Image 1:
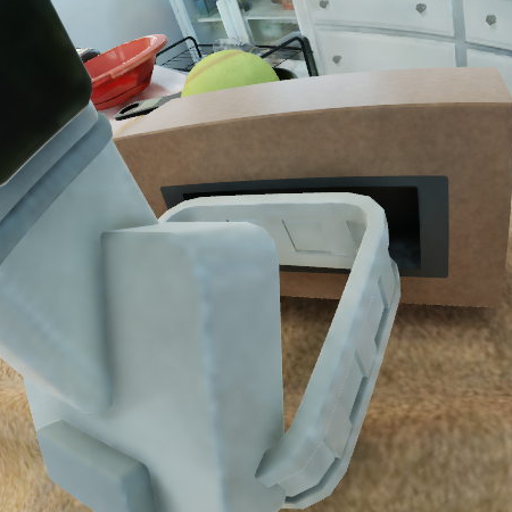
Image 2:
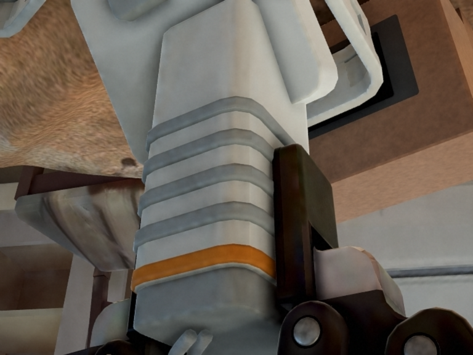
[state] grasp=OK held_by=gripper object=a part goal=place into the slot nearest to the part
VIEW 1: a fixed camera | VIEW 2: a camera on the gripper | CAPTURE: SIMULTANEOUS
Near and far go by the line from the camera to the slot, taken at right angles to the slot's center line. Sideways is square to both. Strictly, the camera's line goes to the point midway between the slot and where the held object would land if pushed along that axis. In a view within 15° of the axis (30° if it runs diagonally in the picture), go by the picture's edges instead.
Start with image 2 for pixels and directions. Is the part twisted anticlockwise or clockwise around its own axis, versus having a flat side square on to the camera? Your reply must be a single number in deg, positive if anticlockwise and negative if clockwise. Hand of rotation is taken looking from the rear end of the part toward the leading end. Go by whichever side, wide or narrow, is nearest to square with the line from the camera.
-22
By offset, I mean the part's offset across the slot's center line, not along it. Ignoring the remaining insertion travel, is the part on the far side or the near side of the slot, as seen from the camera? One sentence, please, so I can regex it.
It is on the near side.
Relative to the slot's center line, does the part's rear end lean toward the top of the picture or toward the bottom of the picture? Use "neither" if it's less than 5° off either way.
up
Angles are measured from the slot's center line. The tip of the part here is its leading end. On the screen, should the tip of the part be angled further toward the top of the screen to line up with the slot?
Yes
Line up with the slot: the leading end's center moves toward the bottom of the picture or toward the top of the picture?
up
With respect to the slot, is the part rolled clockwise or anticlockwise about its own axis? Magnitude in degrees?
anticlockwise, 4°
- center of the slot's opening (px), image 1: (296,228)
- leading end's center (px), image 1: (282,226)
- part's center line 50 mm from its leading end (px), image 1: (208,365)
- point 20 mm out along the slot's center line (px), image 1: (275,266)
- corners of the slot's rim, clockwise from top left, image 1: (181,193), (417,186), (421,269), (206,261)
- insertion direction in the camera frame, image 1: [0.32, -0.61, 0.73]
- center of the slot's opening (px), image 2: (296,104)
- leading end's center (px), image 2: (295,106)
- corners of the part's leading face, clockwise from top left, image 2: (228,111), (361,48), (375,99), (232,161)
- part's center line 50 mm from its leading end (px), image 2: (226,22)
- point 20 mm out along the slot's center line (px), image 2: (269,84)
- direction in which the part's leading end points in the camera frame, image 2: [0.53, 0.46, 0.71]
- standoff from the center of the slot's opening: 5 mm
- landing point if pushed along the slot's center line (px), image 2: (302,110)
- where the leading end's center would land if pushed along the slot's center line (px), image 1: (287,217)
